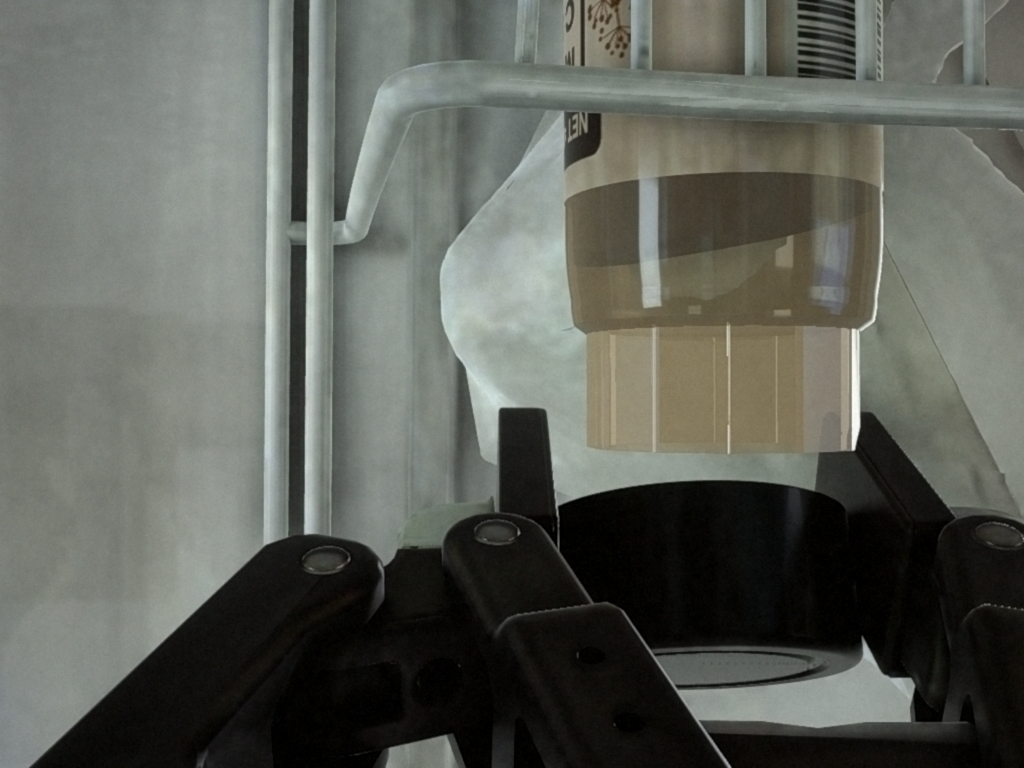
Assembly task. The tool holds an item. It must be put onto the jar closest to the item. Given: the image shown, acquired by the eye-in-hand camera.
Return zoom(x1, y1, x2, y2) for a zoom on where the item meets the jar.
zoom(350, 198, 920, 768)
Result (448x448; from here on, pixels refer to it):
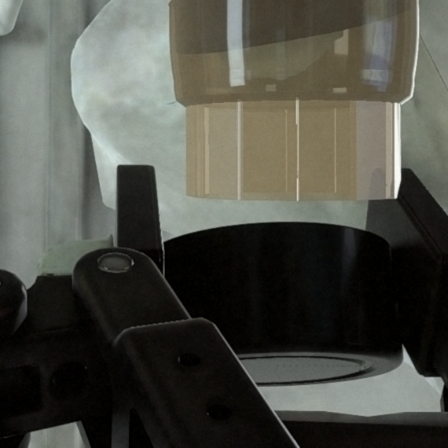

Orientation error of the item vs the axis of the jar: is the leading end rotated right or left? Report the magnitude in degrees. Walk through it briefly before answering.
Leading end at (265, 256)
20 mm back along its center line: (273, 369)
If it were straight, that would be at (264, 367)
The difference has a component of 8.9 px right
At about 5.71 px/mm, that's 8.9 / 5.71 = 1.6 mm
Its back end leans asin(1.6 / 20) = 5° that way, so its leading end points left
Answer: Left, 5°

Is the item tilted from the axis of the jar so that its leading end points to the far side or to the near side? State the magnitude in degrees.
Far side, 21°

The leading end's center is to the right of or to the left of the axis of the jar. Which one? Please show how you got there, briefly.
Leading end at (265, 256), jar at (291, 197)
Gap along the axis ≈ 10.9 mm
Pushed straight on, it lands at (266, 196)
Its miss has a component of 25.1 px left
Scale that way ≈ 5.58 px/mm
Offset = 25.1 / 5.58 = 4.5 mm
Answer: Left
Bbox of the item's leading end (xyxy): [144, 220, 390, 285]
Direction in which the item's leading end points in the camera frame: [-0.01, -0.93, 0.37]
